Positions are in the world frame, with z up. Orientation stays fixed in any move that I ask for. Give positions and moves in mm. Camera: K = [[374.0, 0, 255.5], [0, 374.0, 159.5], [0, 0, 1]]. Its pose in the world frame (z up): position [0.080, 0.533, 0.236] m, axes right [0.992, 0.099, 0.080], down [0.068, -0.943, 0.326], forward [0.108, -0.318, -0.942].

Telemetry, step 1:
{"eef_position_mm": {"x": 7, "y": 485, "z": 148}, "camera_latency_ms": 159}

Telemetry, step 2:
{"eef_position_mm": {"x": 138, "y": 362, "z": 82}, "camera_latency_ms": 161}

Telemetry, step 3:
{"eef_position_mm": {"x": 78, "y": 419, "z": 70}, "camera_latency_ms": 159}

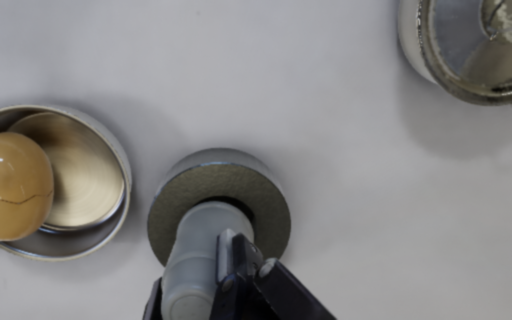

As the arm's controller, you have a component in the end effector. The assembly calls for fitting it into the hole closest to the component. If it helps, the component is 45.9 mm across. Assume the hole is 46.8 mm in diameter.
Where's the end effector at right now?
{"x": 78, "y": 419, "z": 70}
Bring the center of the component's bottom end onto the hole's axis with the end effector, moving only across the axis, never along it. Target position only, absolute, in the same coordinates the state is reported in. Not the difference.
{"x": 81, "y": 419, "z": 70}
